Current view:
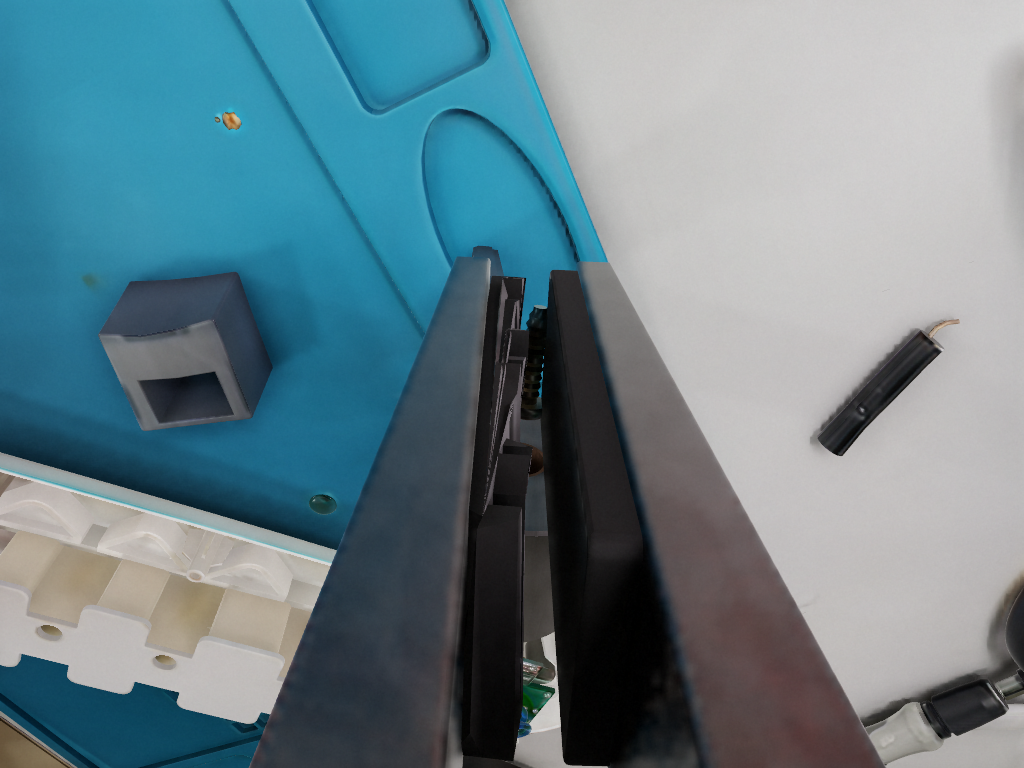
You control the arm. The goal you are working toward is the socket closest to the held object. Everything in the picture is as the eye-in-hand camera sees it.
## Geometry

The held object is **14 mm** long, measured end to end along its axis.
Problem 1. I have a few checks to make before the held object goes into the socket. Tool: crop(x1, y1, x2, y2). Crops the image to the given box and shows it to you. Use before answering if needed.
crop(350, 230, 680, 560)
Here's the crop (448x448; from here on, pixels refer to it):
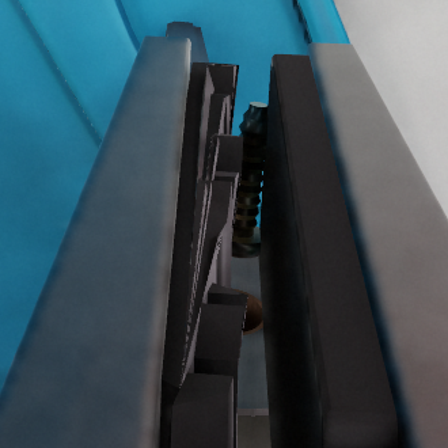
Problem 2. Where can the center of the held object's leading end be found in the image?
[237, 251]
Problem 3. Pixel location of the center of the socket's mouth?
[229, 310]
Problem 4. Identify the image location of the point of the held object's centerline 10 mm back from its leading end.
[255, 146]
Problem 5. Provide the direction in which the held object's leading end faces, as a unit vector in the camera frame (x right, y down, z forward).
[-0.14, 0.91, 0.39]
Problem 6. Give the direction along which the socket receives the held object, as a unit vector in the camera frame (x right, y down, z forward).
[-0.15, 0.82, 0.55]
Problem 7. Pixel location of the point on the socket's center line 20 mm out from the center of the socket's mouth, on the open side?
[265, 129]
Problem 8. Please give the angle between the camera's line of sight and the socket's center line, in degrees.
51 degrees
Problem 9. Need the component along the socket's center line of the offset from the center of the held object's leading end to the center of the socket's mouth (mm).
8.8 mm
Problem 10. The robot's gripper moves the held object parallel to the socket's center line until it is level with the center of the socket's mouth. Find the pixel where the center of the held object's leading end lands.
[222, 326]
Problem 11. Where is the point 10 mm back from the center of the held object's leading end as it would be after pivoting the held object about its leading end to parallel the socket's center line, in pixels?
[256, 155]
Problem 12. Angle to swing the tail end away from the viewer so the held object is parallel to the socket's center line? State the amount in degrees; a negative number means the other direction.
-11
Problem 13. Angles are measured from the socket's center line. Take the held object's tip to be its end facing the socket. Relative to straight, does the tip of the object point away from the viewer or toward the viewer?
toward
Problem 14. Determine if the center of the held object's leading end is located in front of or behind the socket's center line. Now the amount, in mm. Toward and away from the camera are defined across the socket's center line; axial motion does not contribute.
In front, 2.5 mm
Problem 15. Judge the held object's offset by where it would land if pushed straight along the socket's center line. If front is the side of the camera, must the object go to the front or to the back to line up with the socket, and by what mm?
To the back, 2.5 mm.
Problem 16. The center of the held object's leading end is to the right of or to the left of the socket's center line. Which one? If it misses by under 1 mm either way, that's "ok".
ok
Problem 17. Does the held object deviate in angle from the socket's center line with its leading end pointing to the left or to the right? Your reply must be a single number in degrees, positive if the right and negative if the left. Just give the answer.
2
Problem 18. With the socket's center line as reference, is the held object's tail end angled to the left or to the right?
Left
